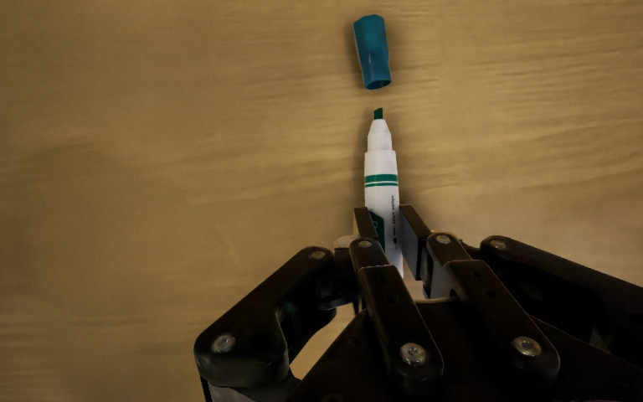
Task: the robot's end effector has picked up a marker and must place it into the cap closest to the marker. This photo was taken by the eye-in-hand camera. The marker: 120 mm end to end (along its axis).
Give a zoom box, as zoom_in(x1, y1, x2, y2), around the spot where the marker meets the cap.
zoom_in(330, 70, 430, 170)
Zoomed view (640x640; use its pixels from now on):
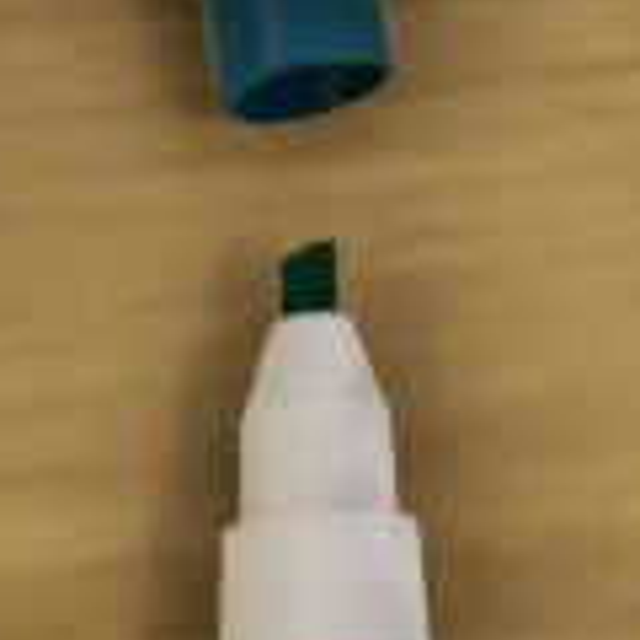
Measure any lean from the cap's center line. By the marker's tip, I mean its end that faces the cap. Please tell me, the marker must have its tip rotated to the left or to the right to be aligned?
To the left.
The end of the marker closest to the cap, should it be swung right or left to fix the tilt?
It should be swung left.
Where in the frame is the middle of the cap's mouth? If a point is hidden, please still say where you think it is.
[307, 92]
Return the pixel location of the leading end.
[312, 237]
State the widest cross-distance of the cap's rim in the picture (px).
161
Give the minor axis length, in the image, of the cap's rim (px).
49
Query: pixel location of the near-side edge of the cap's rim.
[303, 66]
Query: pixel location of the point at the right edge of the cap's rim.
[386, 72]
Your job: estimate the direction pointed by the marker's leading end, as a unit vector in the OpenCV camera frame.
[-0.03, -1.00, 0.06]
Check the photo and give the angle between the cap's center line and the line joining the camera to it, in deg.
73
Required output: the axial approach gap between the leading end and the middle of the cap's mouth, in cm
1.17
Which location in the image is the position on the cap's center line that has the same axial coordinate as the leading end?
[331, 232]
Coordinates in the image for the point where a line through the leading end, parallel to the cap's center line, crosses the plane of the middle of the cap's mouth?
[288, 96]
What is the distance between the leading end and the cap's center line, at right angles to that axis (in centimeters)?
0.16
